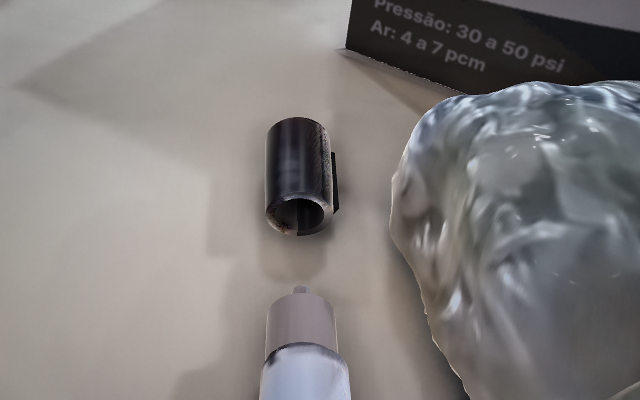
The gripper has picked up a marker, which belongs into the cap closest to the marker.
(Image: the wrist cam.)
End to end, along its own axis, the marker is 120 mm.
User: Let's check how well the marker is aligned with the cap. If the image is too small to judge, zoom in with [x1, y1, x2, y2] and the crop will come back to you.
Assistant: [100, 40, 460, 400]
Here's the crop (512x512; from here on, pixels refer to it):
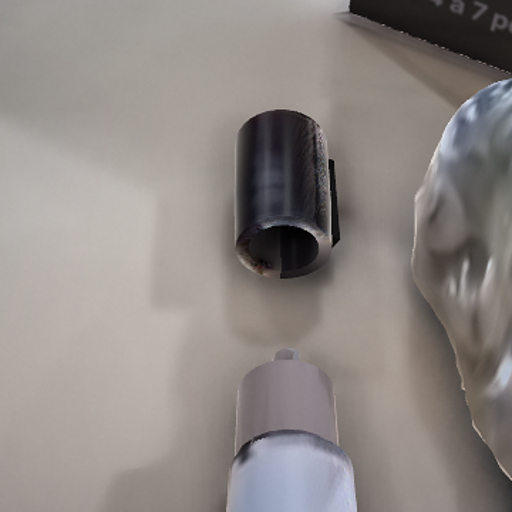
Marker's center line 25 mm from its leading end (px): (288, 473)

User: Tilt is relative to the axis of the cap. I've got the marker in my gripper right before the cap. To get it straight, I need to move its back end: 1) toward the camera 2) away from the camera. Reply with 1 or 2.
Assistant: 2
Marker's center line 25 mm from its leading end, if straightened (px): (288, 489)
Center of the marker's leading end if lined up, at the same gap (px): (284, 361)

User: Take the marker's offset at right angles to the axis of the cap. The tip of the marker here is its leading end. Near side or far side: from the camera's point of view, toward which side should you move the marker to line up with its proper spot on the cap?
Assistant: Far side
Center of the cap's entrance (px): (283, 249)
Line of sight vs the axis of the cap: 48 deg
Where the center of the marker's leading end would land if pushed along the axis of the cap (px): (285, 239)
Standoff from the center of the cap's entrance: 26.2 mm
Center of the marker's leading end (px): (286, 352)
